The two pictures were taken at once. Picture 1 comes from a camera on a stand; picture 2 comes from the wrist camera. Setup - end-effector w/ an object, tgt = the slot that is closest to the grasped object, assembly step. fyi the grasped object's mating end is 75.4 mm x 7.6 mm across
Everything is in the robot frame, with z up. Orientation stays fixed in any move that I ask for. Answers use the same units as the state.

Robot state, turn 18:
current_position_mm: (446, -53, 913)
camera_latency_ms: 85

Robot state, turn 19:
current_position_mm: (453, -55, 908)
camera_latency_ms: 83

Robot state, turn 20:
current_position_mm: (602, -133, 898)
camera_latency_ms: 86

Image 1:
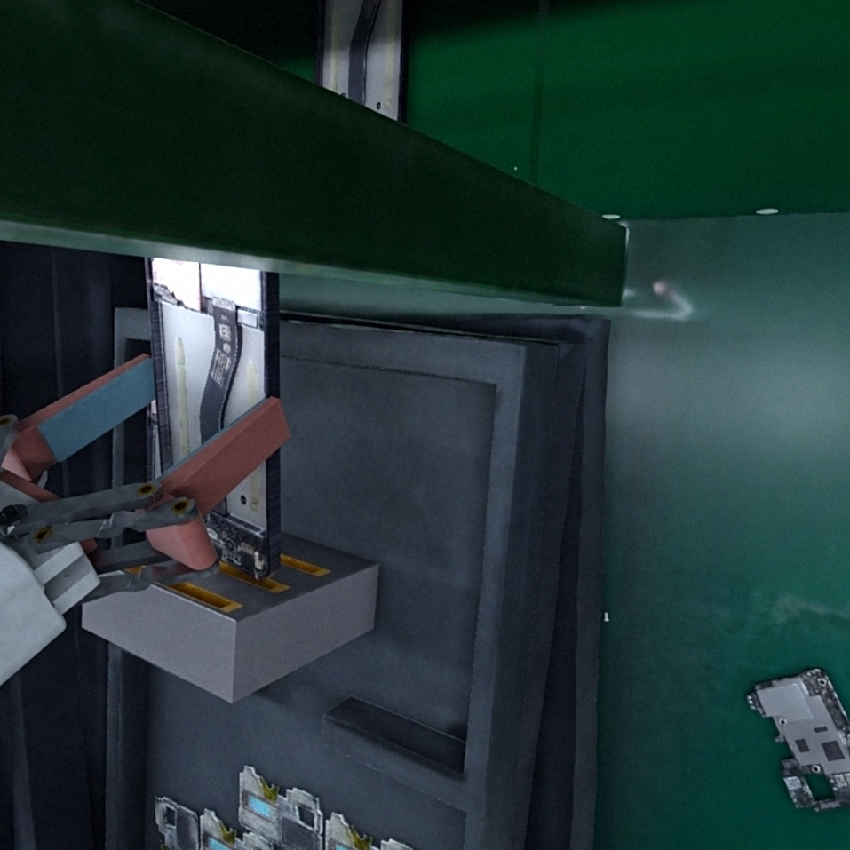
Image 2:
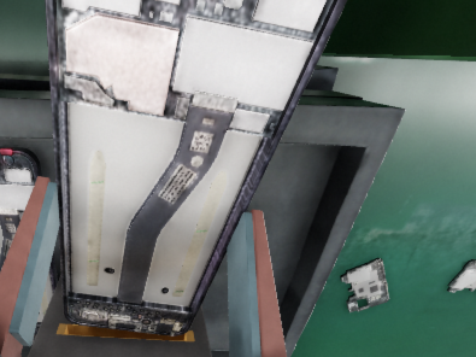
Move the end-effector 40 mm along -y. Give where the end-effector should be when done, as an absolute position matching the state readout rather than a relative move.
(602, -173, 898)
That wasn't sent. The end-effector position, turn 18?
(446, -53, 913)
